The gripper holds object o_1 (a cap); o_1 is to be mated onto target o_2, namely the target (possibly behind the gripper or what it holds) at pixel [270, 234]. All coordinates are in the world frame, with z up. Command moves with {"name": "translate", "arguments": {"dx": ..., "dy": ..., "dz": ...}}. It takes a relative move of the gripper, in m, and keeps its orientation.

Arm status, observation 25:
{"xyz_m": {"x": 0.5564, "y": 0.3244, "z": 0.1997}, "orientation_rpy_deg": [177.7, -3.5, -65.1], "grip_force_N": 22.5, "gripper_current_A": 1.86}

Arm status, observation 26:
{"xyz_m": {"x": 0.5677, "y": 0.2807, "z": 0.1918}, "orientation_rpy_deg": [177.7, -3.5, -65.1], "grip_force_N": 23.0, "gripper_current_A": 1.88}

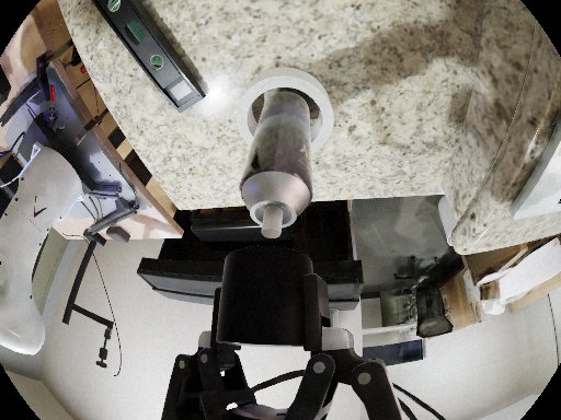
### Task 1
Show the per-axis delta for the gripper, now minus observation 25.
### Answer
{"x": 0.0113, "y": -0.0437, "z": -0.0079}
